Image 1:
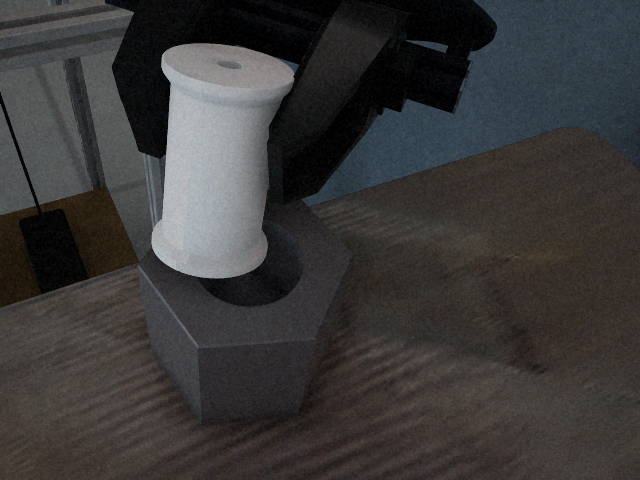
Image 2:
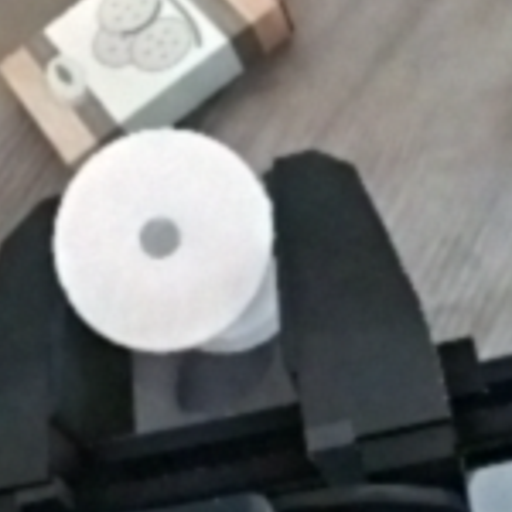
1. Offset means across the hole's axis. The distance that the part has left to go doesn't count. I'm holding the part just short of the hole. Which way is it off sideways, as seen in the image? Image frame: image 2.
Right.
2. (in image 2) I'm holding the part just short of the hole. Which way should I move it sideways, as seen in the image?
Left.
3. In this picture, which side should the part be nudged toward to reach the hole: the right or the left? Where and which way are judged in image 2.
It should be nudged toward the left.
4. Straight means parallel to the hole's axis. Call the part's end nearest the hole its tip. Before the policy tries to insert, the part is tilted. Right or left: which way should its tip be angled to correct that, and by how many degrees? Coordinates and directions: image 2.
Right, 6 degrees
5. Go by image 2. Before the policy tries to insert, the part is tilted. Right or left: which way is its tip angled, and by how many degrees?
Left, 6 degrees
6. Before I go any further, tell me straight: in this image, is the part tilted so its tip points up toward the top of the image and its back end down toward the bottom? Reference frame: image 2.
Yes
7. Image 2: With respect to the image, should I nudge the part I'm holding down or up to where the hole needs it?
down
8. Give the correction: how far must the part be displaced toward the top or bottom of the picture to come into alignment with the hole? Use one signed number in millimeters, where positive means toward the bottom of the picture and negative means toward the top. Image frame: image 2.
+8.2 mm
